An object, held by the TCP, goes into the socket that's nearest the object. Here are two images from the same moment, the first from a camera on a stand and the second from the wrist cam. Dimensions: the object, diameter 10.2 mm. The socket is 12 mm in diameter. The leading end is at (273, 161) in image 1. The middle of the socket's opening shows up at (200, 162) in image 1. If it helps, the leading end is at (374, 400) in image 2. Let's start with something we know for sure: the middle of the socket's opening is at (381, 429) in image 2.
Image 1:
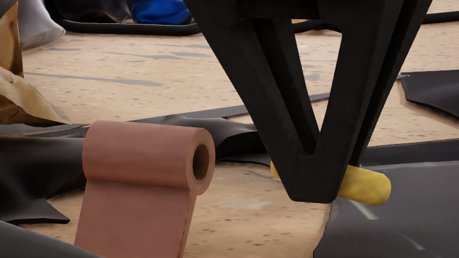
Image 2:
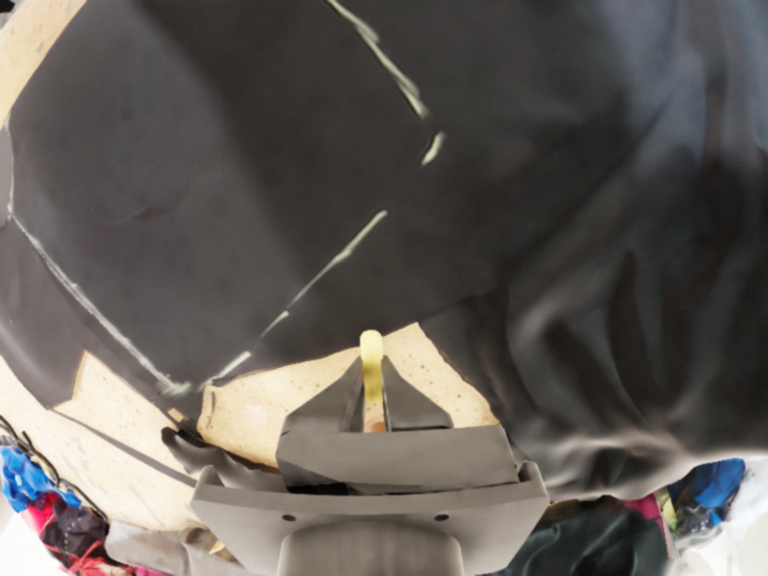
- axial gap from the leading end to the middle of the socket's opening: 24.6 mm
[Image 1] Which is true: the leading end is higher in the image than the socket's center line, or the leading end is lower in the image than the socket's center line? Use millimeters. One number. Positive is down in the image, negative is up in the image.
-2.2
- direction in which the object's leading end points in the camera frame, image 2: [0.04, 0.96, 0.27]
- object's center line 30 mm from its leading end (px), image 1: (360, 185)
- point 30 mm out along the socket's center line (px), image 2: (378, 390)
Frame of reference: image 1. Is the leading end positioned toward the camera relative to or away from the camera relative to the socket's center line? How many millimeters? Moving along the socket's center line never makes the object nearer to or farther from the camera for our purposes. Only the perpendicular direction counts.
away, 1.8 mm
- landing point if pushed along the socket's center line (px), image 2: (376, 431)
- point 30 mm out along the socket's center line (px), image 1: (286, 170)
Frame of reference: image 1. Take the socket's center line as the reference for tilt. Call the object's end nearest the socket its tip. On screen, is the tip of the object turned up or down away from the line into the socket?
up
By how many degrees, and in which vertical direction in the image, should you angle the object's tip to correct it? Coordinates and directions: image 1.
9° down
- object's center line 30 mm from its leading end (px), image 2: (371, 349)
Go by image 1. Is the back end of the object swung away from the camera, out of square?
Yes
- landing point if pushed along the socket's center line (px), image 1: (203, 155)
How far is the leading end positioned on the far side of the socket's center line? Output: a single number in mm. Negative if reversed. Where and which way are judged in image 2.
-1.6
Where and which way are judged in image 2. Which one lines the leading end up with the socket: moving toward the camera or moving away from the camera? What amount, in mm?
away, 1.6 mm
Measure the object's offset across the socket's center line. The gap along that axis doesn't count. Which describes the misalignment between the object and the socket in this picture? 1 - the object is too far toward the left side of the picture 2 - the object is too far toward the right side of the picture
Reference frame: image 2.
1
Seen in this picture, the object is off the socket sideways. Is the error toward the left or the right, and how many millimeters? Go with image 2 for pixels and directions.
Toward the left, 2.4 mm
